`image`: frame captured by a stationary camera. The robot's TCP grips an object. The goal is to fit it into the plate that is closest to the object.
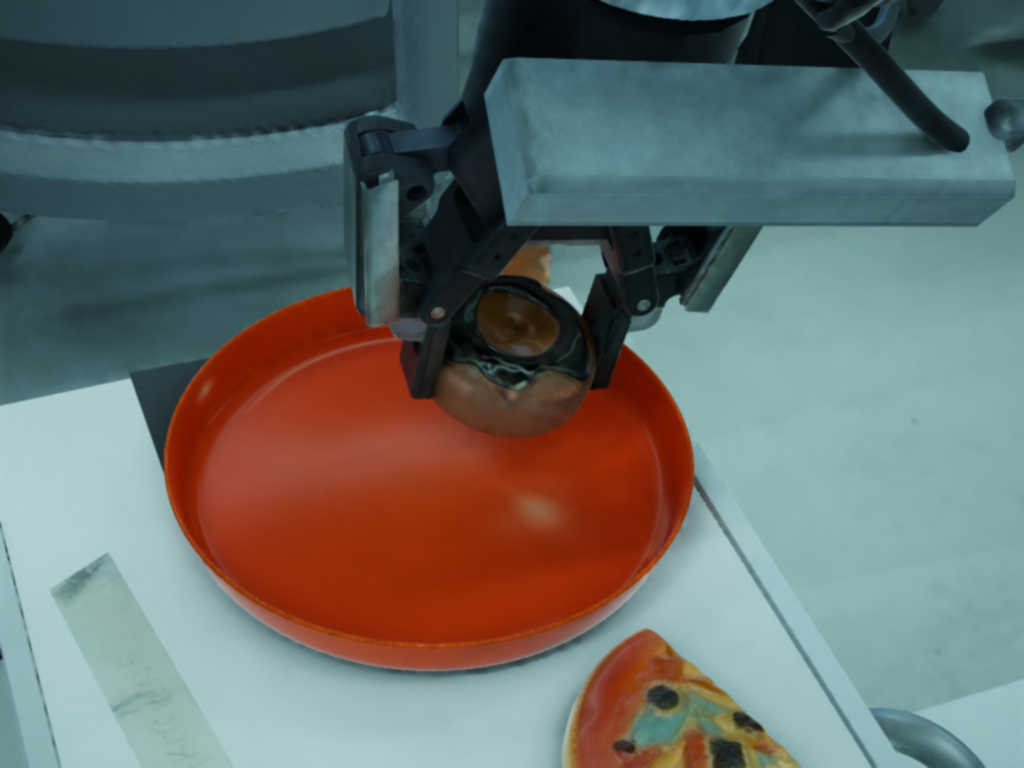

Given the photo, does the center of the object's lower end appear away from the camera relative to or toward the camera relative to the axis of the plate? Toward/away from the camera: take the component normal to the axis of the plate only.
Away

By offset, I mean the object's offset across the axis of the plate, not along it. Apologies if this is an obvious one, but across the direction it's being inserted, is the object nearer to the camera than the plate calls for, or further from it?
further

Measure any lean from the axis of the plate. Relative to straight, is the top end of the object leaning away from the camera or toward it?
It leans 5.8 degrees toward the camera.

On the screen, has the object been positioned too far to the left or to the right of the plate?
It has been positioned too far to the right.

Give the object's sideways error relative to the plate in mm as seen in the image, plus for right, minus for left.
+22.7 mm

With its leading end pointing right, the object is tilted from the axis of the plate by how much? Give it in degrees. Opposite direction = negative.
-10.5

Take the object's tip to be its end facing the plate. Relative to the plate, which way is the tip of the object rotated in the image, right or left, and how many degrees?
Left, 10.5 degrees

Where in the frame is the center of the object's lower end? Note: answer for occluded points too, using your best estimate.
(500, 375)

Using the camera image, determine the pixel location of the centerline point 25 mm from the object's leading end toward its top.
(517, 327)

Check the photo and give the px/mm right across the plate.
2.9

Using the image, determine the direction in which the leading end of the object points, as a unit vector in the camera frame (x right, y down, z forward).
[-0.23, 0.64, 0.73]

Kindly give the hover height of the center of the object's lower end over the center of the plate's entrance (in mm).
22.7 mm

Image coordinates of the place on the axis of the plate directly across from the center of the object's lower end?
(432, 399)

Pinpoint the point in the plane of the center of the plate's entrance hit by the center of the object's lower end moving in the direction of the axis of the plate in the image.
(497, 422)

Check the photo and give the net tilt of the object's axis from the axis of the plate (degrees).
12.0 degrees
